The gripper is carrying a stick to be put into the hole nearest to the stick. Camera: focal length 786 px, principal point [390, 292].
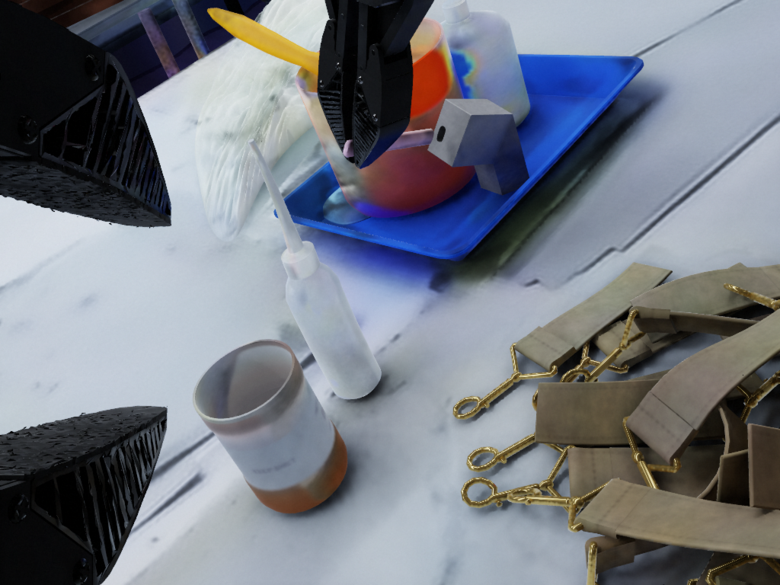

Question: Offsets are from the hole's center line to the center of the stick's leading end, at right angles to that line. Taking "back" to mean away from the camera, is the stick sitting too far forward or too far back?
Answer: too far forward
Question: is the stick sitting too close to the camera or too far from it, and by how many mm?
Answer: too close to the camera, 3.0 mm
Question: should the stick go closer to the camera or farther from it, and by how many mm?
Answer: farther from the camera, 3.0 mm
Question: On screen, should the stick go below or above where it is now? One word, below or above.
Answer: above
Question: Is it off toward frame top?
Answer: No
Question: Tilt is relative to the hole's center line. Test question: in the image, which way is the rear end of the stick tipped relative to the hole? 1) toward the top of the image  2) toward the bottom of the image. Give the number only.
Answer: 2
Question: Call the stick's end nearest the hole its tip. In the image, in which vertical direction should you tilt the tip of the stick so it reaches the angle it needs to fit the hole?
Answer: Down
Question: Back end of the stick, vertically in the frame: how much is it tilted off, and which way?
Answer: 4°, down
